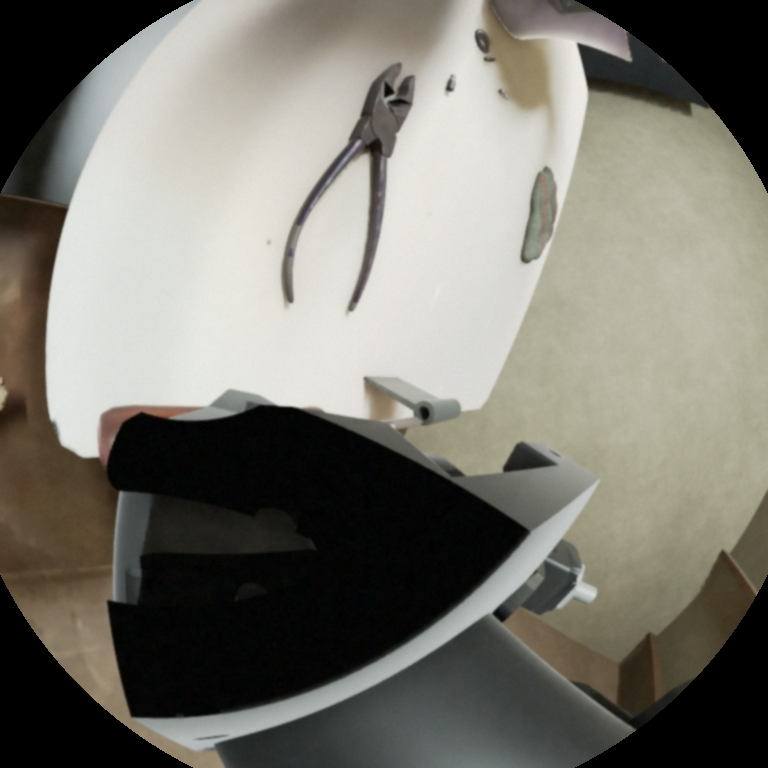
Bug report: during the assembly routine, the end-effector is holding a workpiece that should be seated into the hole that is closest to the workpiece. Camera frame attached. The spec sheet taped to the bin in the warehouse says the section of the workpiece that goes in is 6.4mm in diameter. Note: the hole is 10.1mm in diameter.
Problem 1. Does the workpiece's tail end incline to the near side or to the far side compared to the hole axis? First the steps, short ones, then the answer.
If it were straight, the workpiece would be seen about 31° from end-on
It's seen about 29° from end-on
Its tail end leans 31 - 29 = 2° to the near side, so its leading end points to the far side
Answer: near side
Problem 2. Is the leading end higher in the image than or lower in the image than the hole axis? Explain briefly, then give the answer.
Leading end at (422, 421), hole at (423, 413)
Gap along the axis ≈ 0.1 mm
Pushed straight in, it lands at (422, 421)
Its miss has a component of 7.8 px toward the bottom of the picture
Scale that way ≈ 1.39 px/mm
Offset = 7.8 / 1.39 = 5.6 mm
Answer: lower
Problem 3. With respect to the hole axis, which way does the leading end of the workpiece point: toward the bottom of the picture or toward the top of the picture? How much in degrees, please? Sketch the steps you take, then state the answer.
Leading end at (422, 421)
50 mm back along its center line: (380, 425)
If it were straight, that would be at (378, 429)
The difference has a component of 3.8 px toward the top of the picture
At about 1.72 px/mm, that's 3.8 / 1.72 = 2.2 mm
Its tail end leans asin(2.2 / 50) = 3° that way, so its leading end points toward the bottom of the picture
Answer: down, 3°
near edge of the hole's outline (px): (429, 412)
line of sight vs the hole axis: 30°
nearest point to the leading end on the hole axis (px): (423, 413)
